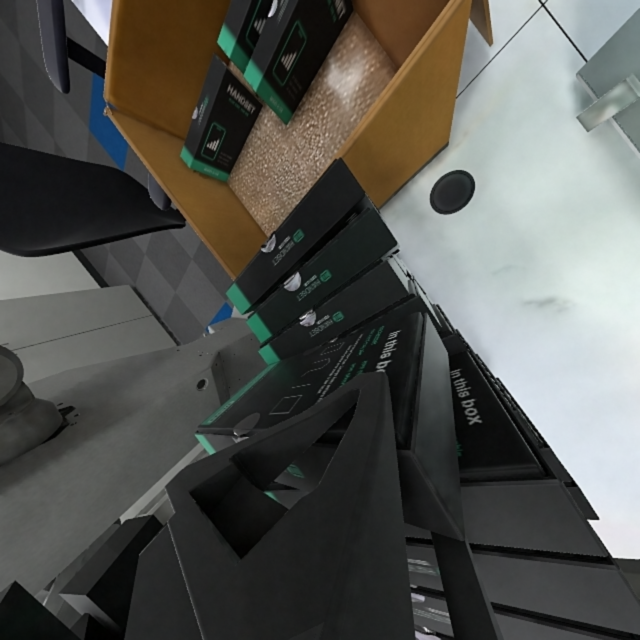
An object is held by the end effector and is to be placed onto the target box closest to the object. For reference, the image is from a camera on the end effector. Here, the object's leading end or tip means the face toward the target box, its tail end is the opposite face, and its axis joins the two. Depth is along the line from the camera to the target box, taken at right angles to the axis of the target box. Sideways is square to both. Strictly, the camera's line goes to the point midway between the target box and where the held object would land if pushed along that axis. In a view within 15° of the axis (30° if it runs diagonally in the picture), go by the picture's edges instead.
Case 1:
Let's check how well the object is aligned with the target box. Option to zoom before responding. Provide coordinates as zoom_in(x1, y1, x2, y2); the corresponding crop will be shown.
zoom_in(210, 190, 560, 540)
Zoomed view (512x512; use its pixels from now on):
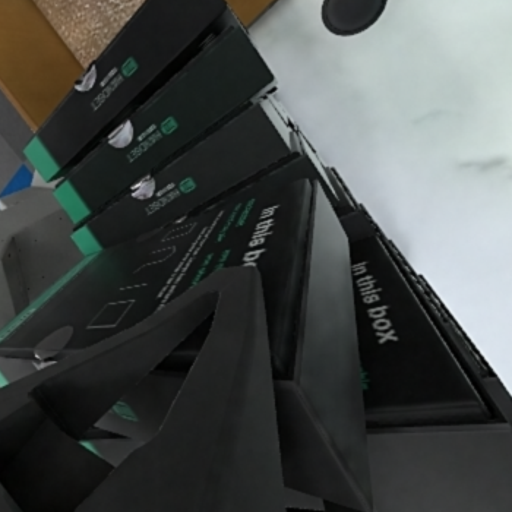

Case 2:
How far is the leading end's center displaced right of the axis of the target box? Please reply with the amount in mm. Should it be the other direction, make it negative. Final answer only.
-5.8

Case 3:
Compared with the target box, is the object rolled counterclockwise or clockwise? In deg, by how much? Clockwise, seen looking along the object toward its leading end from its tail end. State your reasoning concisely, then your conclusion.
Across its leading end, its midline runs from [166, 224] to [194, 270]
Matched to the target box, that would run from [164, 225] to [196, 269]
So it's rolled about 6° clockwise
Answer: 6° clockwise

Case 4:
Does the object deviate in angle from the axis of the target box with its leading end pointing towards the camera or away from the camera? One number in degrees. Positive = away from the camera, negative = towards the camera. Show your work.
Leading end at [180, 247]
50 mm back along its center line: [144, 296]
If it were straight, that would be at [151, 291]
The difference has a component of 9.5 px away from the camera
At about 1.27 px/mm, that's 9.5 / 1.27 = 7.5 mm
Its tail end leans asin(7.5 / 50) = 9° that way, so its leading end points towards the camera
Answer: -9

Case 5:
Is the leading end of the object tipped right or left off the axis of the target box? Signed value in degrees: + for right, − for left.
+2

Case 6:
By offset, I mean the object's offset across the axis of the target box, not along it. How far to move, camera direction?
2.1 mm away from the camera.

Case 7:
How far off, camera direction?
2.1 mm too close to the camera.
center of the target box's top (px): [192, 243]
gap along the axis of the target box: 16.1 mm
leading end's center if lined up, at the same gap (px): [185, 254]
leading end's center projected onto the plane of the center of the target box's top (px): [187, 237]
